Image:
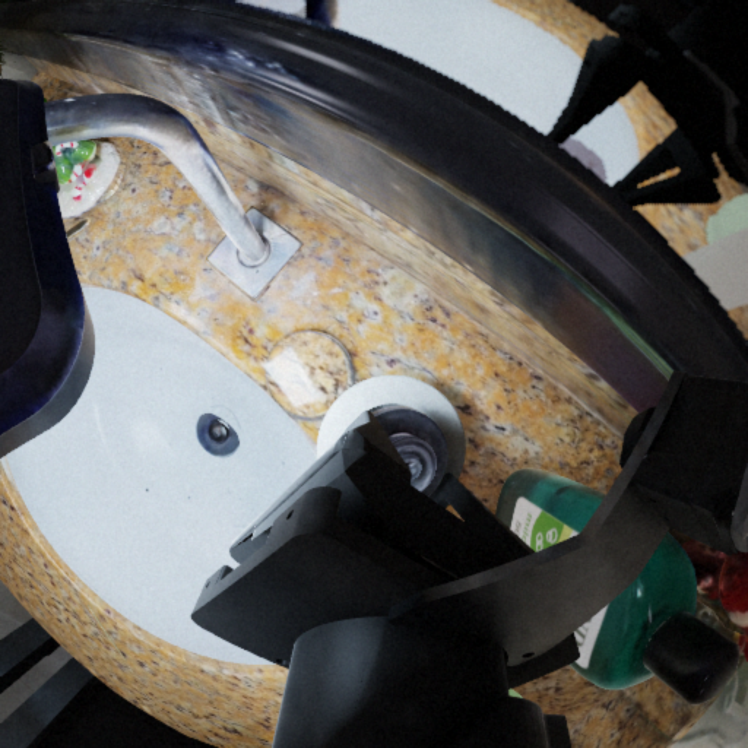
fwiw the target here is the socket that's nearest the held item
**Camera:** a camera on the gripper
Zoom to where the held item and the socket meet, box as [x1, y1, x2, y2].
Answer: [300, 350, 480, 530]
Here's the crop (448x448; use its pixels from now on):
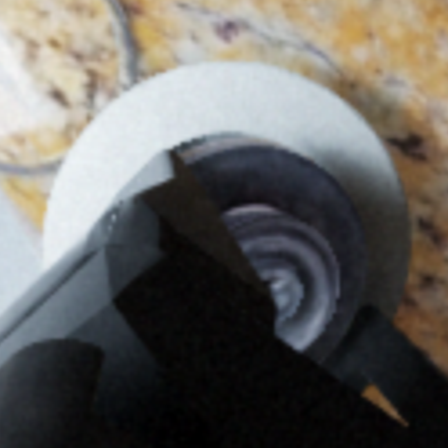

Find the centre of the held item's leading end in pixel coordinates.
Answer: [239, 267]

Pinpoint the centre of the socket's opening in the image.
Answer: [230, 249]

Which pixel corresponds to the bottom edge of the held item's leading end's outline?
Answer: [235, 389]

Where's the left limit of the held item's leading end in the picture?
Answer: [110, 275]

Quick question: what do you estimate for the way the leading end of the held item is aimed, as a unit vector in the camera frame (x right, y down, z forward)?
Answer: [-0.26, -0.03, 0.97]

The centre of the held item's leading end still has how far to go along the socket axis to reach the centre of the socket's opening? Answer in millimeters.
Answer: Hard to tell when looking along the axis: roughly 9 to 31 mm. A side view would help.

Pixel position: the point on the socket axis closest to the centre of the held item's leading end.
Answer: [240, 268]

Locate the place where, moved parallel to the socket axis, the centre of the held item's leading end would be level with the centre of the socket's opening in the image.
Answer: [229, 248]

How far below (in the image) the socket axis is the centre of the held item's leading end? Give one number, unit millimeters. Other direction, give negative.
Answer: 0

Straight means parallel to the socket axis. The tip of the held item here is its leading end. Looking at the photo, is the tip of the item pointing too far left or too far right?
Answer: It's pointing too far left.

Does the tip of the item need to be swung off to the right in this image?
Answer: Yes.

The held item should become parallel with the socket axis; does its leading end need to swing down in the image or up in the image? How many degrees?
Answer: down, 4°

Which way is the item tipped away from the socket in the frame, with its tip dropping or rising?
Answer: rising
